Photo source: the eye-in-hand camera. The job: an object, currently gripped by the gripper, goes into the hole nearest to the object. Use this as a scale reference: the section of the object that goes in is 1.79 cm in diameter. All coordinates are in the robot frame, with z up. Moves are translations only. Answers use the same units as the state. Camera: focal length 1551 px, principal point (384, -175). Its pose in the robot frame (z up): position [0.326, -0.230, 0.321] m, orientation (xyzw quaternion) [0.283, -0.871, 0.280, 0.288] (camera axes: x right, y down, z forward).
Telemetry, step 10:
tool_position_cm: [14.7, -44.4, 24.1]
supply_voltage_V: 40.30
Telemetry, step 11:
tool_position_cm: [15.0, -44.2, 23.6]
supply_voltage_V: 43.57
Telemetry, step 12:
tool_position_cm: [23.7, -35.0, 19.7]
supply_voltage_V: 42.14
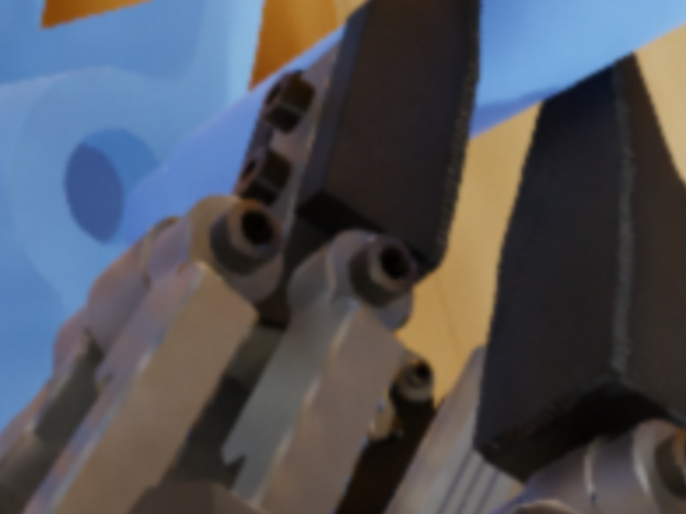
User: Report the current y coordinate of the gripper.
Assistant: -35.0
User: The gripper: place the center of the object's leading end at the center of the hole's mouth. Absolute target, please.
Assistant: [24.8, -35.1, 19.4]
